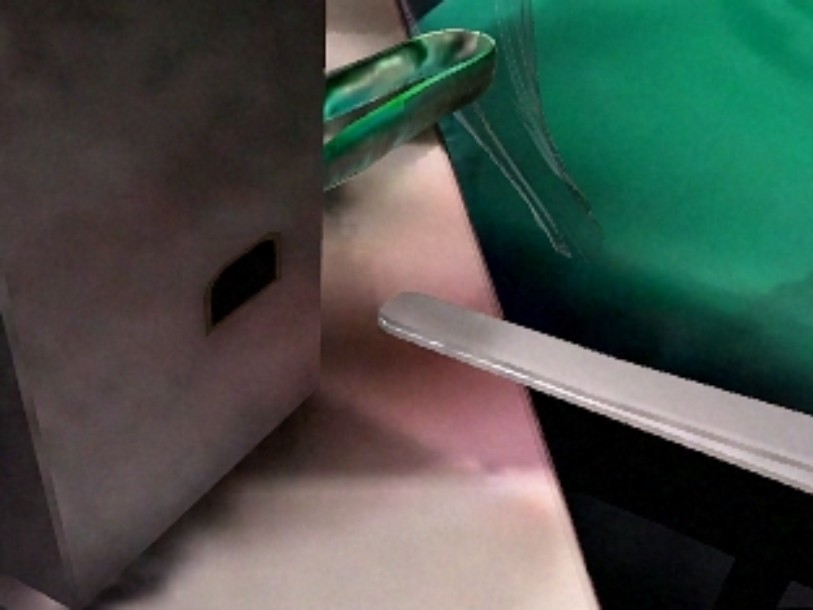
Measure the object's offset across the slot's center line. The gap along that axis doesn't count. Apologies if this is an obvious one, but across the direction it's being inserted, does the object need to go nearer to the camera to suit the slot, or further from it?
nearer
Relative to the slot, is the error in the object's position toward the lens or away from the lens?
Away from the lens
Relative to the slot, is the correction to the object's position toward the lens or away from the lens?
Toward the lens
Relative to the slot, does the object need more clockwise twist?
No.
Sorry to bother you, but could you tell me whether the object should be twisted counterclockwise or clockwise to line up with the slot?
Counterclockwise
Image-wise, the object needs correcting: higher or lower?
Lower
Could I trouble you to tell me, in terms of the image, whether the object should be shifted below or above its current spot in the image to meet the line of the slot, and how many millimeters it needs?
Below, 2.6 mm
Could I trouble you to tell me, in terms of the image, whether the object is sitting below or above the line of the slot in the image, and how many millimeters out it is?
Above, 2.6 mm
